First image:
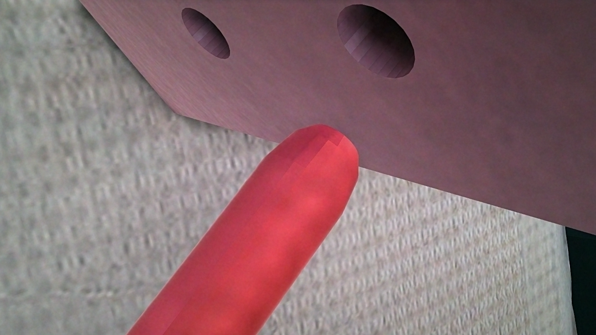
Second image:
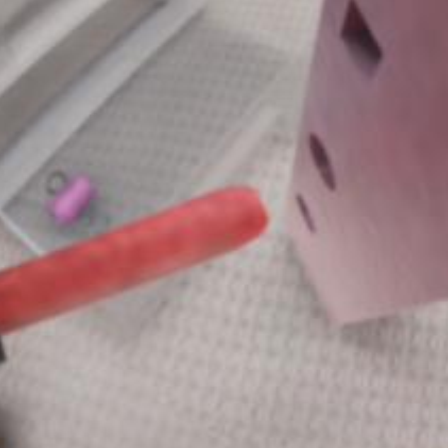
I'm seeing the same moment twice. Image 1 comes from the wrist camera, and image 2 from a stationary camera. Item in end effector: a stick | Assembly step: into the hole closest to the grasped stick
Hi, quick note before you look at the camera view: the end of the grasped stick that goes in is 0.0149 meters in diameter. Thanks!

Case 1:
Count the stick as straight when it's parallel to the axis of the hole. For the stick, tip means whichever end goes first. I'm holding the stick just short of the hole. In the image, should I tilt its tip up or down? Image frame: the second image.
Up
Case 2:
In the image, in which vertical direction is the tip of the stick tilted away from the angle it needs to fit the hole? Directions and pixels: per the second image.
Down
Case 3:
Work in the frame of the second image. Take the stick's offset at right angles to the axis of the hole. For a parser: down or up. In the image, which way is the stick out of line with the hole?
down
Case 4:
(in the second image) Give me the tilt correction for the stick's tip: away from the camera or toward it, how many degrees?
Toward the camera, 2°
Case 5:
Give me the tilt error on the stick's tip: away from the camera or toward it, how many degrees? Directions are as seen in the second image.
Away from the camera, 2°
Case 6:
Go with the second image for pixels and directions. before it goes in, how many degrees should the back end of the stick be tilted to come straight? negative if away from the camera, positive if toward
-2°
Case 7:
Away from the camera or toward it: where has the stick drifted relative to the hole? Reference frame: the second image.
Toward it
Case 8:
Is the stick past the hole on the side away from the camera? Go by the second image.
No
